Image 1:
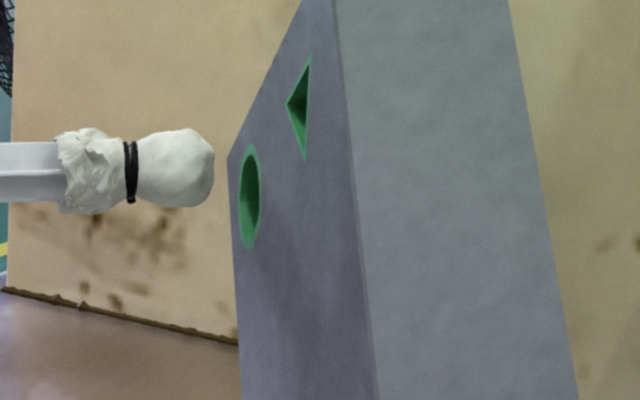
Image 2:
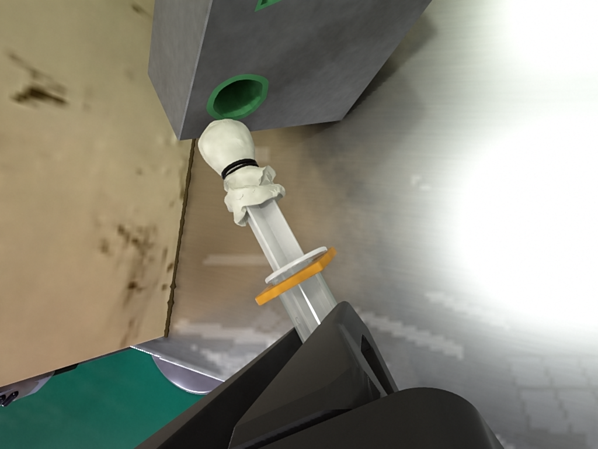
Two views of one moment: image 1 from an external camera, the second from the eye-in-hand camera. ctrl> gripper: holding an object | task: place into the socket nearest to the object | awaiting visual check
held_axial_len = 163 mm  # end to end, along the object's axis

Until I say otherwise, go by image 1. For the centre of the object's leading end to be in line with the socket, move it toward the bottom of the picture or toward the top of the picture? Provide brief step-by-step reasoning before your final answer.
Leading end at [213, 169], socket at [249, 197]
Gap along the axis ≈ 6.8 mm
Pushed straight in, it lands at [241, 170]
Its miss has a component of 27.6 px toward the top of the picture
Scale that way ≈ 4.18 px/mm
Offset = 27.6 / 4.18 = 6.6 mm
=> down
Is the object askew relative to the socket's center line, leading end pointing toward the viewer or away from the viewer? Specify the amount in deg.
0°
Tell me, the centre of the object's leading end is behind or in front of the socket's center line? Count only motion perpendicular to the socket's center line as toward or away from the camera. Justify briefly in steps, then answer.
Image 1: leading end at [213, 169], socket at [249, 197]
Image 2: leading end at [217, 126], socket at [238, 99]
Let g be the gap along the axis, d the offset away from image 1's camera, and s the offset downward in image 1
s ≈ -6.6 mm
In image 1 it looks 8.8 mm out along the axis: 0.97 g + 0.22 d = 8.8
In image 2 it looks -11.8 mm across the axis (right is positive): -0.86 d + 0.5 s = -11.8
Solving: g = 6.8 mm, d = 9.9 mm
=> behind
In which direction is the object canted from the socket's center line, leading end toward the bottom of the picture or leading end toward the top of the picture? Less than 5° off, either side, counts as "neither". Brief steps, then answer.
Leading end at [213, 169]
30 mm back along its center line: [86, 172]
If it were straight, that would be at [87, 165]
The difference has a component of 6.8 px toward the bottom of the picture
At about 4.28 px/mm, that's 6.8 / 4.28 = 1.6 mm
Its back end leans asin(1.6 / 30) = 3° that way, so its leading end points toward the top of the picture
=> neither
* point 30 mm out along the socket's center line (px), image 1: [120, 194]
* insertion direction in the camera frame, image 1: [0.96, 0.02, 0.28]
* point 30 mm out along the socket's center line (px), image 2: [272, 163]
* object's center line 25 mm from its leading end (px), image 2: [247, 182]
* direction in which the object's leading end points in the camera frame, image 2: [-0.47, -0.86, 0.19]
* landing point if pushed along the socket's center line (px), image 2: [210, 112]
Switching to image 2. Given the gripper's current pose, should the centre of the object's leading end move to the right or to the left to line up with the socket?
right
